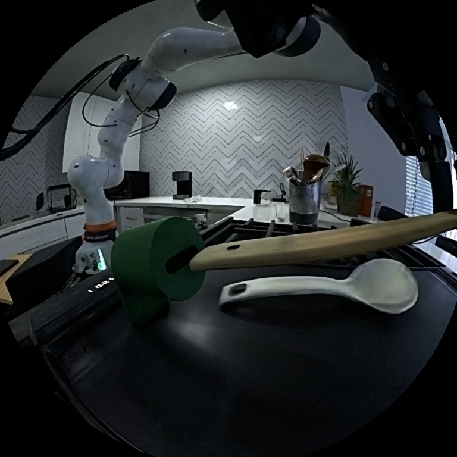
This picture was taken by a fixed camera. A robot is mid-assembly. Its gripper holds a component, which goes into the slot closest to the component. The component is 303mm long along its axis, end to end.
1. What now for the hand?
Tilt the component's tail end 4 degrees closer to the camera, pivoting on its leading end. Then slide it straight in.
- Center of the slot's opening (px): (183, 258)
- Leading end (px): (200, 257)
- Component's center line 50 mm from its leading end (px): (306, 245)
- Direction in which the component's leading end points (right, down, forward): [-0.93, 0.15, 0.35]
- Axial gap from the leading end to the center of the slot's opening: 11.4 mm
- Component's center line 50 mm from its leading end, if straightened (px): (307, 246)
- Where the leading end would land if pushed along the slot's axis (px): (183, 258)
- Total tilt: 4 degrees
